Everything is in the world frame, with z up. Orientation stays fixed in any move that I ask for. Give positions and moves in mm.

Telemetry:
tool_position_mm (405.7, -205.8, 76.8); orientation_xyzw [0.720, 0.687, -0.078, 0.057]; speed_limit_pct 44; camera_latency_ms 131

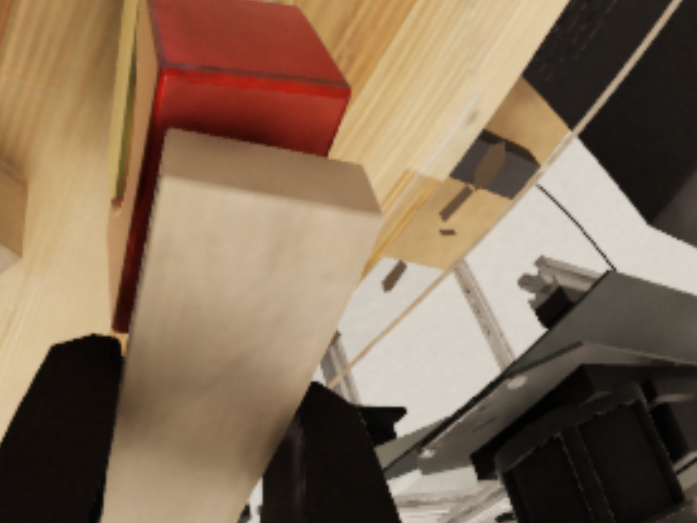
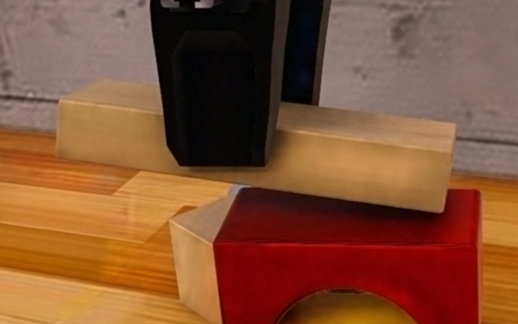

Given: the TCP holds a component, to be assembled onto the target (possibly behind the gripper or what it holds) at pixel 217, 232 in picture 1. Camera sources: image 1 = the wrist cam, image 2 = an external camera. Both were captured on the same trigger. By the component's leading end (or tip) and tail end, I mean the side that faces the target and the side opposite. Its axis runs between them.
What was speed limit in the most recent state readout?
44%
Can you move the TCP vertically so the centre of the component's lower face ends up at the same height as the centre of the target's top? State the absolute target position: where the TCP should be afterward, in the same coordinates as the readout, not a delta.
(405.7, -205.8, 65.3)
